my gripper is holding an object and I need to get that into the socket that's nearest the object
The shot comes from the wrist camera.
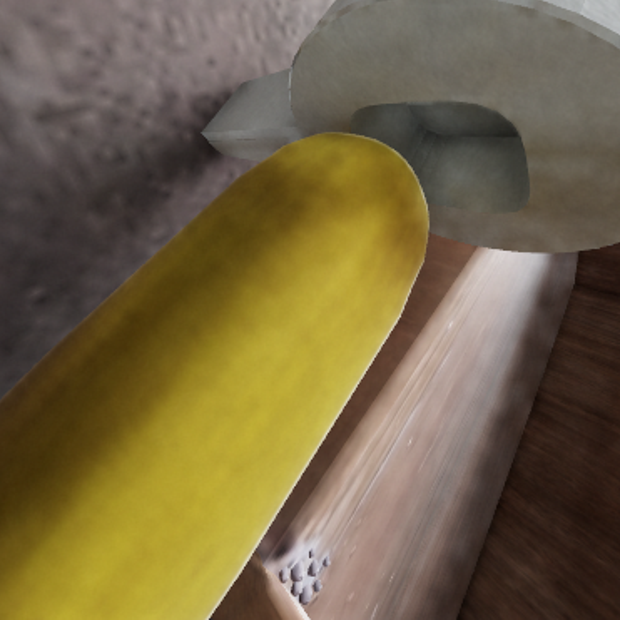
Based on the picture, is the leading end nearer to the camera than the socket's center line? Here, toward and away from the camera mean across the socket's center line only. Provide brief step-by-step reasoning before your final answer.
Leading end at (372, 175), socket at (432, 162)
Gap along the axis ≈ 9.2 mm
Pushed straight in, it lands at (392, 139)
Its miss has a component of 4.9 px nearer to the camera
Scale that way ≈ 2.92 px/mm
Offset = 4.9 / 2.92 = 1.7 mm
Answer: Yes

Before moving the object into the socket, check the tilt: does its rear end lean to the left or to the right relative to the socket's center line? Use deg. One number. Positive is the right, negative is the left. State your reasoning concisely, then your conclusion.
Leading end at (372, 175)
50 mm back along its center line: (171, 415)
If it were straight, that would be at (218, 453)
The difference has a component of 58.4 px to the left
At about 7.07 px/mm, that's 58.4 / 7.07 = 8.3 mm
Its rear end leans asin(8.3 / 50) = 10° that way, so its leading end points to the right
Answer: -10

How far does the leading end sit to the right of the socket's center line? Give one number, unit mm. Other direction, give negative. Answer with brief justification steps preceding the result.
Leading end at (372, 175), socket at (432, 162)
Gap along the axis ≈ 9.2 mm
Pushed straight in, it lands at (392, 139)
Its miss has a component of 45.7 px to the left
Scale that way ≈ 5.16 px/mm
Offset = 45.7 / 5.16 = 8.9 mm
Answer: -8.9

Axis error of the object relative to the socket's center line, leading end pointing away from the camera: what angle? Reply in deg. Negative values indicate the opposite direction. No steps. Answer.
2
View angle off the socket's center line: 56°
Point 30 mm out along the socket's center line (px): (365, 299)
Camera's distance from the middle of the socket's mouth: 6.9 cm
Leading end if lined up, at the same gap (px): (413, 200)
